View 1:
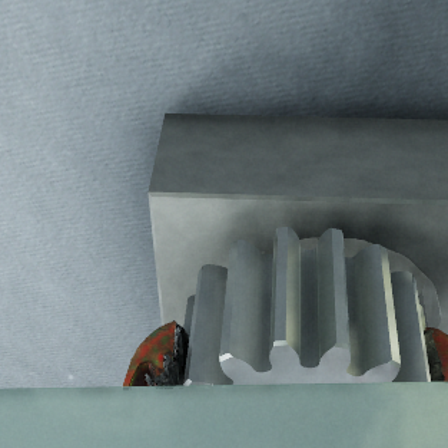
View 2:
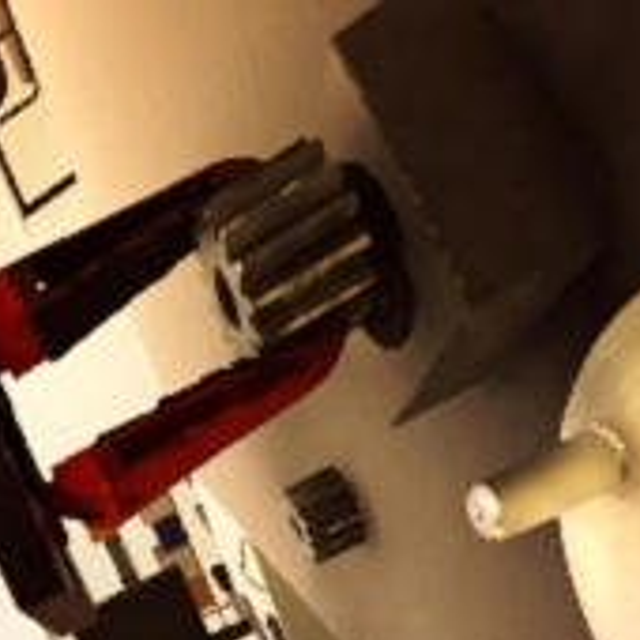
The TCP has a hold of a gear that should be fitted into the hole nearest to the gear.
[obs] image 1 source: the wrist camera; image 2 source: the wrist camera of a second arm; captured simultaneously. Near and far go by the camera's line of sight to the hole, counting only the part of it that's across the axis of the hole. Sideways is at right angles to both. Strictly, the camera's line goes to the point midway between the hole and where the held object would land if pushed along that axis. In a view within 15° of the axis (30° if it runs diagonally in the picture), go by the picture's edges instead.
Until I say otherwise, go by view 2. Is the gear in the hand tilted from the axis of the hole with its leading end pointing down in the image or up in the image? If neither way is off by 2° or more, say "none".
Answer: none

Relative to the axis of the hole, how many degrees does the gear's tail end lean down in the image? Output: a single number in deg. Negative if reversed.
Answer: 0

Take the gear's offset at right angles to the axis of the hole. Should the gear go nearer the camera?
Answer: No

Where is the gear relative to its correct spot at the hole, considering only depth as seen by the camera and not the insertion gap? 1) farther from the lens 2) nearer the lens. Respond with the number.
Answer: 2
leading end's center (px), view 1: (303, 310)
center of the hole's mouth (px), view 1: (326, 321)
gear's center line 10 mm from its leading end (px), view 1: (303, 353)
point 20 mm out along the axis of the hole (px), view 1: (329, 404)
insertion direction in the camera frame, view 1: [0.05, -0.66, 0.75]
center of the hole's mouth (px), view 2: (367, 261)
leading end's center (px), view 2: (332, 235)
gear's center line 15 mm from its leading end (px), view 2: (269, 273)
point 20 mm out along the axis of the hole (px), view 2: (287, 309)
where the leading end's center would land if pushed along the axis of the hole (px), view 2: (369, 212)
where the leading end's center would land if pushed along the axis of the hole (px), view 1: (303, 278)
